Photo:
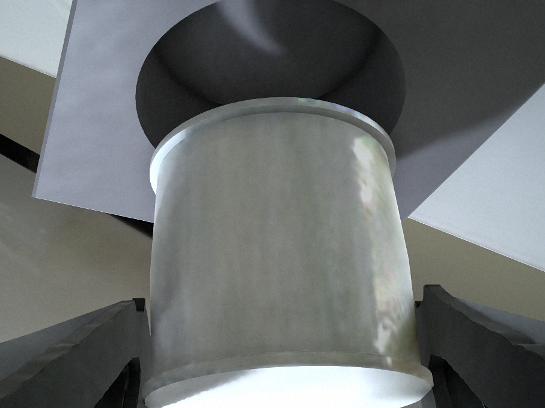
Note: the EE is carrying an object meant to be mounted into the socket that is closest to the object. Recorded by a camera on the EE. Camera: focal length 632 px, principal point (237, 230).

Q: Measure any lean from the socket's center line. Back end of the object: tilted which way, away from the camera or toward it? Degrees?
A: Away from the camera, 9°
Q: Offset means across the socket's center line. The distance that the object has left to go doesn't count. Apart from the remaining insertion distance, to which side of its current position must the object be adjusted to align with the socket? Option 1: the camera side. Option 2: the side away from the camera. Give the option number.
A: 1
